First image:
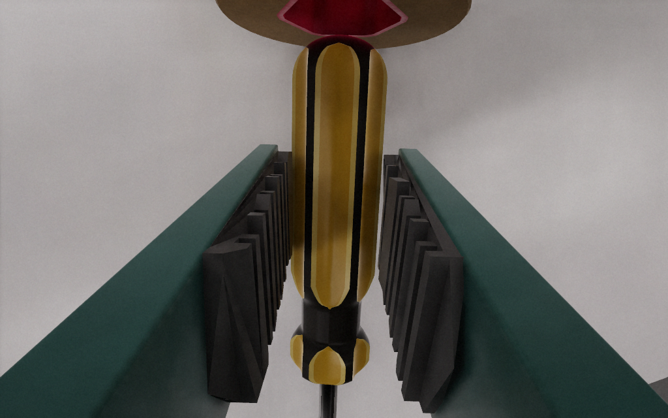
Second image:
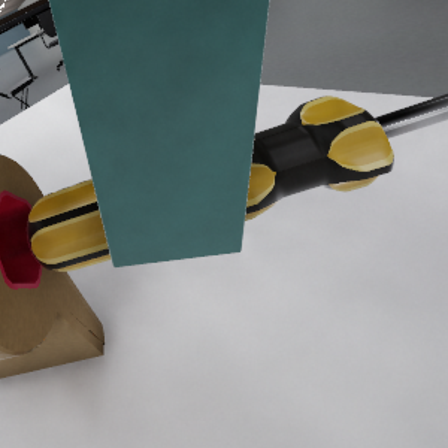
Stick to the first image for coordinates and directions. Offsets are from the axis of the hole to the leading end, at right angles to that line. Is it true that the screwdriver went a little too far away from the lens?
Yes
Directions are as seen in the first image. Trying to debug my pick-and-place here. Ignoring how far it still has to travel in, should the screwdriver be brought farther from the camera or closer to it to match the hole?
Closer
